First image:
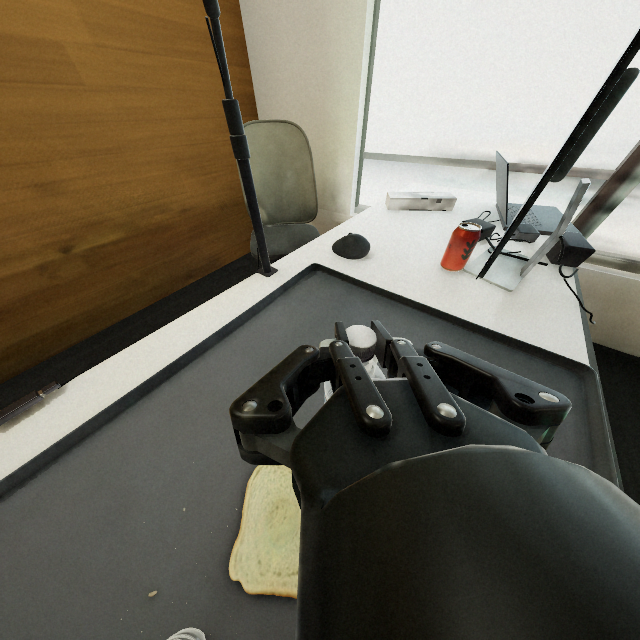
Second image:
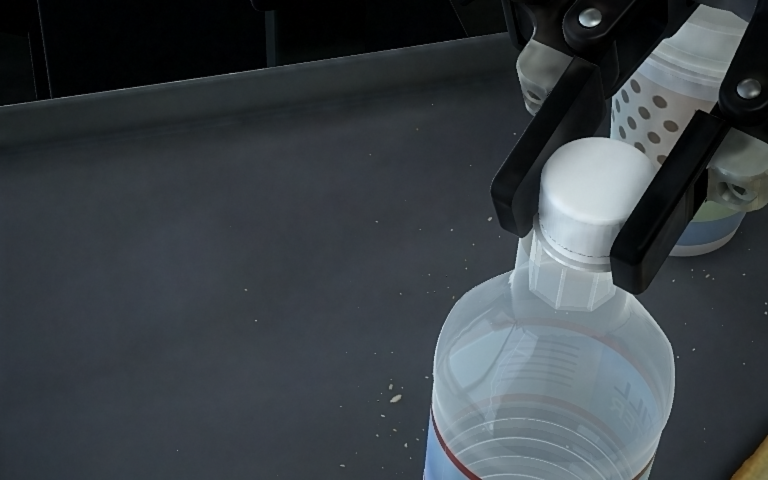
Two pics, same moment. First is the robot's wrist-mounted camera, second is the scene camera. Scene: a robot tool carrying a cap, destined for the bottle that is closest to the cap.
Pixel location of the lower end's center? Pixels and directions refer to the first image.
x=357, y=349

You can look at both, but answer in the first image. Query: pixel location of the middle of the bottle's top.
x=361, y=356

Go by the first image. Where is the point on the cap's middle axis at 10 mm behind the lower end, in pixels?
x=359, y=341

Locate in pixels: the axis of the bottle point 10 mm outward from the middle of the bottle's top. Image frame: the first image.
x=362, y=349

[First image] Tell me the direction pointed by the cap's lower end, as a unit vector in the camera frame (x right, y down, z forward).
[0.01, 0.77, 0.64]

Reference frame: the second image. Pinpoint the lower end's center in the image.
x=594, y=226

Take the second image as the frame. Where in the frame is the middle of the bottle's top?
x=578, y=240

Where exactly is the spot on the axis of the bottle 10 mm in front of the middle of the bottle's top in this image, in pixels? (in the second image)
x=584, y=210

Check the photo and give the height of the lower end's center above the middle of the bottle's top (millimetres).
7.9

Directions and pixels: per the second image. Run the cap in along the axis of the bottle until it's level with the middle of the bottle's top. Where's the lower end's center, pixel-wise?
x=588, y=250

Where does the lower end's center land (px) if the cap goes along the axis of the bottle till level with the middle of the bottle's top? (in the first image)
x=356, y=355

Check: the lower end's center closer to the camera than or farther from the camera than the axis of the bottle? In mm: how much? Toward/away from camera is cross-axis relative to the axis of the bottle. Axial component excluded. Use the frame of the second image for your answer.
2.6 mm closer

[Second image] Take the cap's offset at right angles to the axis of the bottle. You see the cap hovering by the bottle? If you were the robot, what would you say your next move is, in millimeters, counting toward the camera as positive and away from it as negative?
-2.6 mm

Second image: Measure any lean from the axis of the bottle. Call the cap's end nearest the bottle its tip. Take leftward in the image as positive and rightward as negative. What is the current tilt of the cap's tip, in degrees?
-3°

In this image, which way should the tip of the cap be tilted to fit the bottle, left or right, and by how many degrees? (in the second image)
Left, 3 degrees

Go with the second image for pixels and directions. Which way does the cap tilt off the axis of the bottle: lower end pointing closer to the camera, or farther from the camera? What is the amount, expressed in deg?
5° farther

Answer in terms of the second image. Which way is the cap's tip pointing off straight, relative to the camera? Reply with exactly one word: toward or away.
away

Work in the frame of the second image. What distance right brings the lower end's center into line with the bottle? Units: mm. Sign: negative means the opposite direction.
-2.7
